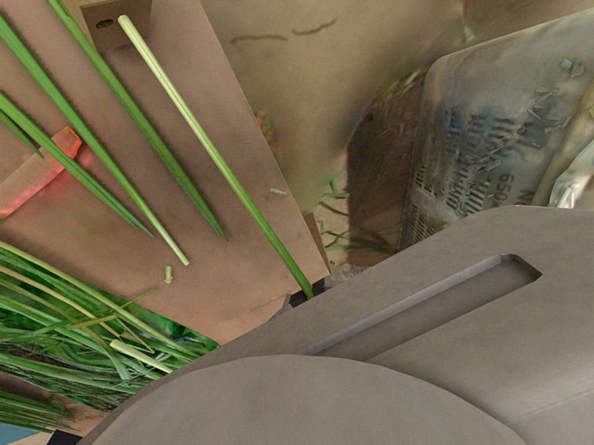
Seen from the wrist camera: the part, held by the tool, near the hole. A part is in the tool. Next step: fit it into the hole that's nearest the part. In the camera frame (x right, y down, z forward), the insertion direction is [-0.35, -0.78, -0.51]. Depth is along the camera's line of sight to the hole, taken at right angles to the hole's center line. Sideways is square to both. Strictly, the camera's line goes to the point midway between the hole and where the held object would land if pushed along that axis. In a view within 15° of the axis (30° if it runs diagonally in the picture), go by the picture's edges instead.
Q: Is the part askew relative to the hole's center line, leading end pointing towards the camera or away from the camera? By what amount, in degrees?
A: Away, 14 deg

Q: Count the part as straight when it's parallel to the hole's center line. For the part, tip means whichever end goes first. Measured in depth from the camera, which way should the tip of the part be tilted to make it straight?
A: Toward the camera

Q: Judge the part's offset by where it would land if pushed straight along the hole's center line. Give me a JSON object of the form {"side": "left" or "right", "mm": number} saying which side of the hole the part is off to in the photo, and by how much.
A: {"side": "right", "mm": 8}

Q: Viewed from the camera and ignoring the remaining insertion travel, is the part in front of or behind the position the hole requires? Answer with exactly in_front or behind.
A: in_front

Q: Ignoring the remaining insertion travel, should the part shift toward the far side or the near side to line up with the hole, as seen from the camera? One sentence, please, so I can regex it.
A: It should shift toward the far side.

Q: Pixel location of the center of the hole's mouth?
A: [104, 23]

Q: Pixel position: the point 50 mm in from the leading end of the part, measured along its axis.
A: [194, 124]

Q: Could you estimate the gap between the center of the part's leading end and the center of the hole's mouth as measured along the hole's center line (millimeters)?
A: 3 mm

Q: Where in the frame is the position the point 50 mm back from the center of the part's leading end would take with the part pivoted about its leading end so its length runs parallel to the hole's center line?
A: [189, 130]

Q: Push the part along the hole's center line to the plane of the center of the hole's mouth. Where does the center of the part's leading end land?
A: [116, 8]
